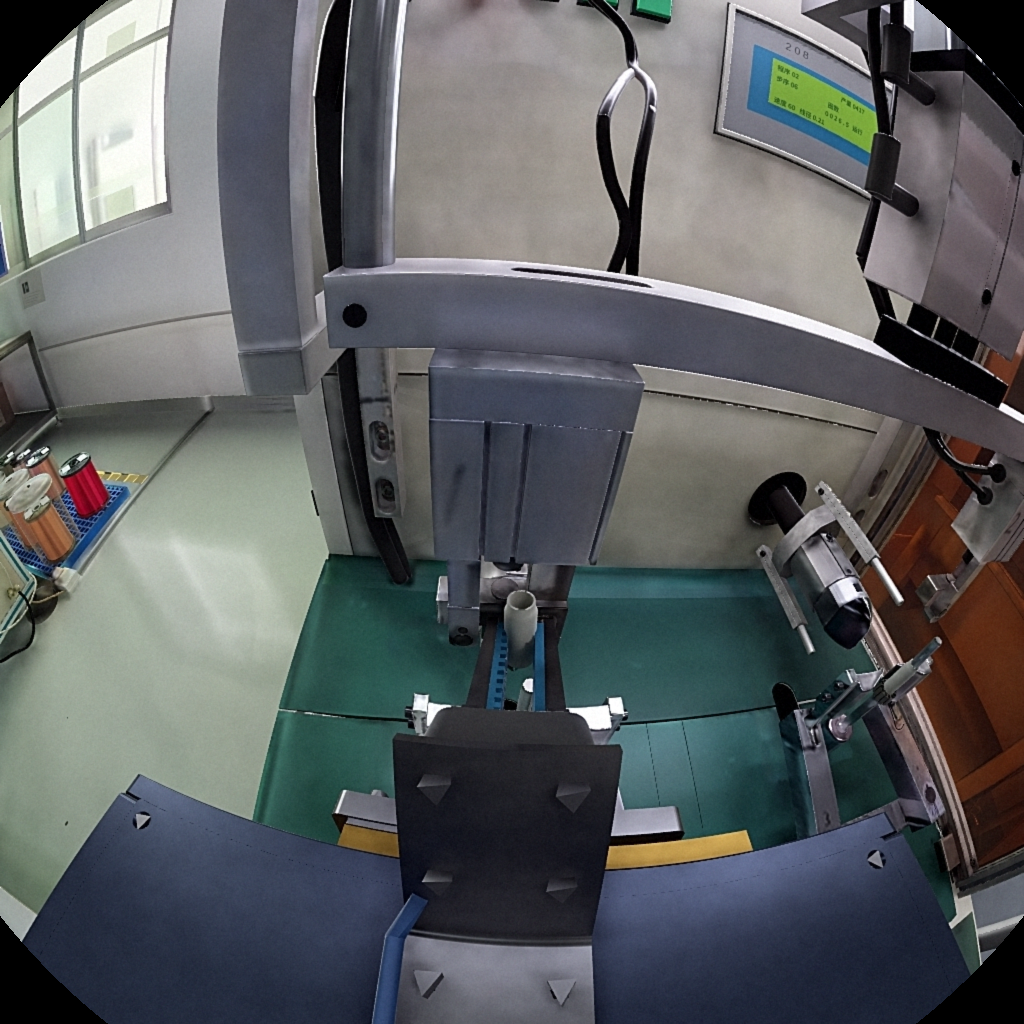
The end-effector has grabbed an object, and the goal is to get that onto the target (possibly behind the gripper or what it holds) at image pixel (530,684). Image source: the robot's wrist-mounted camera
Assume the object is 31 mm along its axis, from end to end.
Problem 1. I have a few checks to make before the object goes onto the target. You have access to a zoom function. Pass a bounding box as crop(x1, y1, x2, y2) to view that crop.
crop(440, 600, 550, 710)
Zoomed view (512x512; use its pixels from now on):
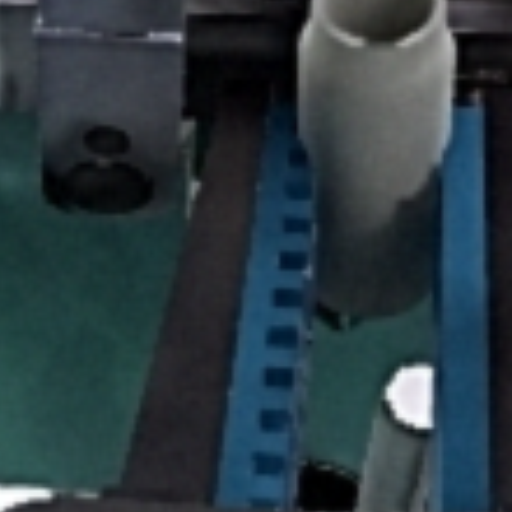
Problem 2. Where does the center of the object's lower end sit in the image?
[369, 267]
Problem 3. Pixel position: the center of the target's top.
[423, 394]
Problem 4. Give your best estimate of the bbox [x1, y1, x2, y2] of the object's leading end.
[300, 214, 438, 323]
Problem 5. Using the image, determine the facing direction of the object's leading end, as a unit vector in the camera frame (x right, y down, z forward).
[-0.01, 0.83, 0.56]
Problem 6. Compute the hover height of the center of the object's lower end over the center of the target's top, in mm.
20.5 mm
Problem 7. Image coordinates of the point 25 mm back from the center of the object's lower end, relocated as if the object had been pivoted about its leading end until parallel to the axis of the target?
[402, 84]
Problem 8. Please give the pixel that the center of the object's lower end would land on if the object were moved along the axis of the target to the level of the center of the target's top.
[347, 386]
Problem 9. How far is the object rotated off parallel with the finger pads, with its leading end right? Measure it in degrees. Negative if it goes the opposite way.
0
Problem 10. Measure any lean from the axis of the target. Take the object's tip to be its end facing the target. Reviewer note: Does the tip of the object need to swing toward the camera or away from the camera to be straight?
The tip needs to swing 5° away from the camera.
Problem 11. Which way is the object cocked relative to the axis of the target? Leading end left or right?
Right
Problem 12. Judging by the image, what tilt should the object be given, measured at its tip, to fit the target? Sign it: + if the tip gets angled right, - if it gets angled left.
-5°
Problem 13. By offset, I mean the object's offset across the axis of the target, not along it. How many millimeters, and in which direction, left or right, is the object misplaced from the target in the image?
6.6 mm, left
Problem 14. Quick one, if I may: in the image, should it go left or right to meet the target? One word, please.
right
